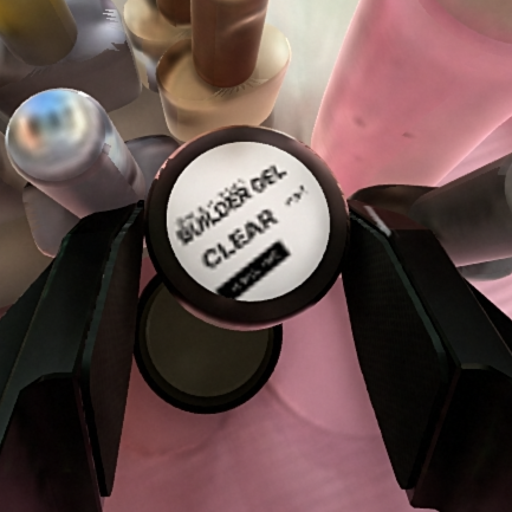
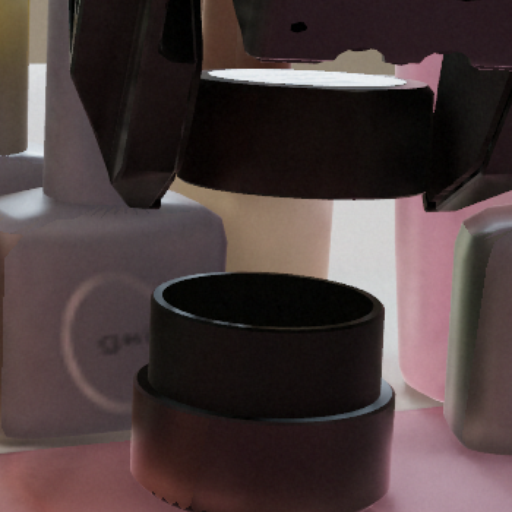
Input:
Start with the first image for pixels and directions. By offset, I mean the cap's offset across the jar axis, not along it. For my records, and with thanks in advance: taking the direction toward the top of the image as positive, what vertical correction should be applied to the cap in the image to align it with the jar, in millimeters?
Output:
-19.6 mm

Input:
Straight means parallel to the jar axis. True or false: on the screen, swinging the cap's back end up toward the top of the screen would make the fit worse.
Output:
True

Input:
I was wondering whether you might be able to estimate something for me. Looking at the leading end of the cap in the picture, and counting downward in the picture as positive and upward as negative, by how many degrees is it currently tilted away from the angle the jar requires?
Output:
+5°

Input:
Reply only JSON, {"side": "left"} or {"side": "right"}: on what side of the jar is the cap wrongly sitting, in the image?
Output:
{"side": "right"}
